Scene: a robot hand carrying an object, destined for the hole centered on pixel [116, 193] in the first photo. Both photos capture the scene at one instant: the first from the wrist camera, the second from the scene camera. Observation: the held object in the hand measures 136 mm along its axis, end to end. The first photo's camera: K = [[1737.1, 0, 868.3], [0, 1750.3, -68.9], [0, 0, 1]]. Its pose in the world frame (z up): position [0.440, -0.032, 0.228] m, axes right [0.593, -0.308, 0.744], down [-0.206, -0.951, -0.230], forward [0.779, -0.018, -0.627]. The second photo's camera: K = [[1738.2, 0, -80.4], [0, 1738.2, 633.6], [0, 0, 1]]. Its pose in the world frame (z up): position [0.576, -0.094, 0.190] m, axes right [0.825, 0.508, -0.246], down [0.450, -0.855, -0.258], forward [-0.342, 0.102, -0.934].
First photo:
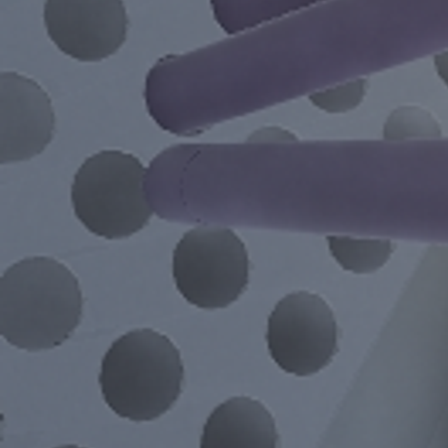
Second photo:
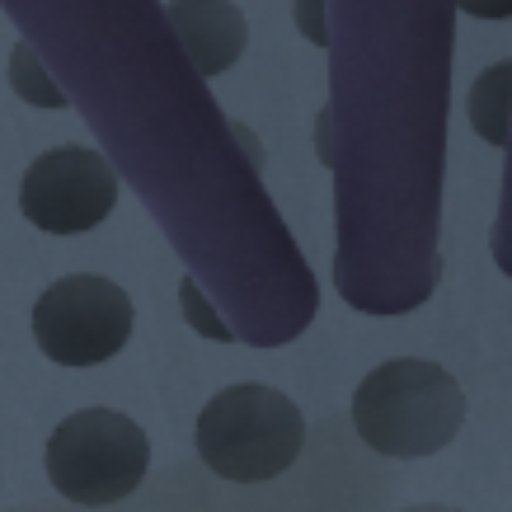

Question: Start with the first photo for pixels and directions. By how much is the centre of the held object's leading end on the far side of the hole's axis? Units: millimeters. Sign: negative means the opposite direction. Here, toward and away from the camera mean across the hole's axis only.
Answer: 5.3

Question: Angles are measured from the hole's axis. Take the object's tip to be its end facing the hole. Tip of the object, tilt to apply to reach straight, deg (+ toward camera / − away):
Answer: 10°

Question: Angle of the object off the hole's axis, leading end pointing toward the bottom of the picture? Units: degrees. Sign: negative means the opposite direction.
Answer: -6

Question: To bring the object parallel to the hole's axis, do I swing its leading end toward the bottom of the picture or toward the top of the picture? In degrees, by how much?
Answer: down, 6°
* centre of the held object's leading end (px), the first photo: (177, 183)
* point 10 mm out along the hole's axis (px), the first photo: (161, 180)
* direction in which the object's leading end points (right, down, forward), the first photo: [-0.65, 0.10, 0.75]
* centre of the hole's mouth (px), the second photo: (231, 292)
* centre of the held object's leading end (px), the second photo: (274, 308)
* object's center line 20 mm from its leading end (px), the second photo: (207, 202)
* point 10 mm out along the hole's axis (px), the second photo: (222, 240)
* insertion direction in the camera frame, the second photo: [0.25, 0.26, 0.93]
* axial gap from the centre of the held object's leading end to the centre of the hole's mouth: 3.3 mm
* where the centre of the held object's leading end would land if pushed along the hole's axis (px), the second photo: (276, 324)
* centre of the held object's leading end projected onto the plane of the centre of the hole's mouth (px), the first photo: (163, 187)
